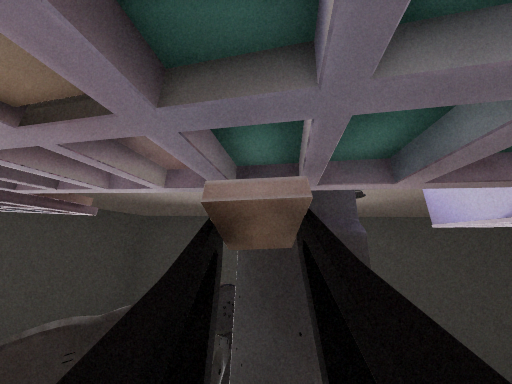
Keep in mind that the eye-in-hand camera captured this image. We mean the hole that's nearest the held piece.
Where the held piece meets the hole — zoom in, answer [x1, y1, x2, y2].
[110, 60, 330, 280]
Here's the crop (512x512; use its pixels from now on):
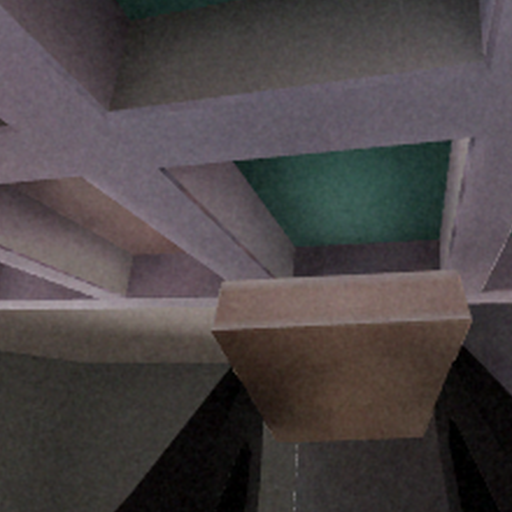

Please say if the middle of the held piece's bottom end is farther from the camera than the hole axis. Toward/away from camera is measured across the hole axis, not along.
Yes

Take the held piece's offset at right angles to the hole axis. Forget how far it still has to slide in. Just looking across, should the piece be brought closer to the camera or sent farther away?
closer

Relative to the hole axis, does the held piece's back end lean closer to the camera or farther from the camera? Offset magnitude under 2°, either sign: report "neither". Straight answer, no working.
Closer

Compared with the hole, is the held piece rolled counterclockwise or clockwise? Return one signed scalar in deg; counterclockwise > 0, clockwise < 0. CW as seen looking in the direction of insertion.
-8

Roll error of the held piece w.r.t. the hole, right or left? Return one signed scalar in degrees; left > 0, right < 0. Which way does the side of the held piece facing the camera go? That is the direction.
-8

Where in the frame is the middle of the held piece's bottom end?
x=344, y=355

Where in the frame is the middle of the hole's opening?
x=344, y=248

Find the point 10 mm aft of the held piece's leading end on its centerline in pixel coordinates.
x=346, y=399

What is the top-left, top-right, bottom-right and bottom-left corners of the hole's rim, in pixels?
x=160, y=169, x=472, y=137, x=442, y=290, x=290, y=294

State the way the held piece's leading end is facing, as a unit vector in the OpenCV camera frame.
[-0.02, -0.80, 0.59]

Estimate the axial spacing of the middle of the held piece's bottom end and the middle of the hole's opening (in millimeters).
19 mm

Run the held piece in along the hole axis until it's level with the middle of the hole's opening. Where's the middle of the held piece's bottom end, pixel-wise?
x=347, y=269

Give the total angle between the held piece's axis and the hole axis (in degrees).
21°
